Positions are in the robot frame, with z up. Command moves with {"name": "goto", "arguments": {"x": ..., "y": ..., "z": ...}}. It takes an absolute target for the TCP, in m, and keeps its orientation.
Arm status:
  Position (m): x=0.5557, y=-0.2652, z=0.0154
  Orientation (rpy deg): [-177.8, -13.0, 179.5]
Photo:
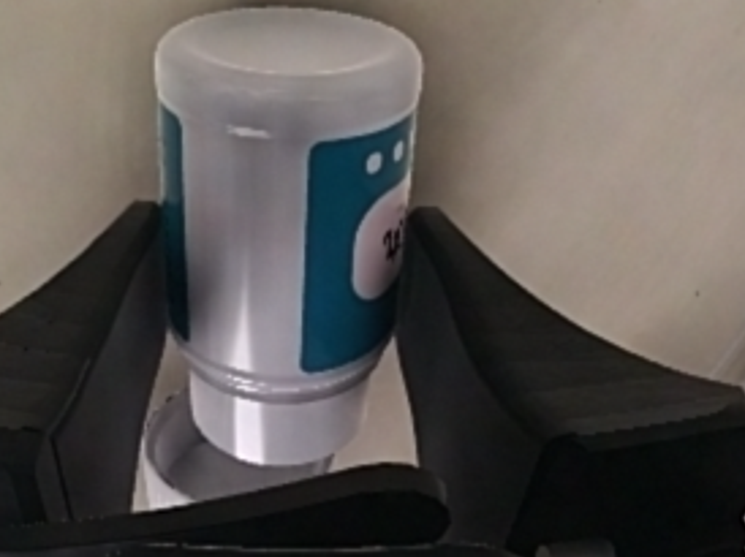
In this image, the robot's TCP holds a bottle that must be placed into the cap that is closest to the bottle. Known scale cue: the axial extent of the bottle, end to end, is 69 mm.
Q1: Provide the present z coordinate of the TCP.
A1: 0.0154
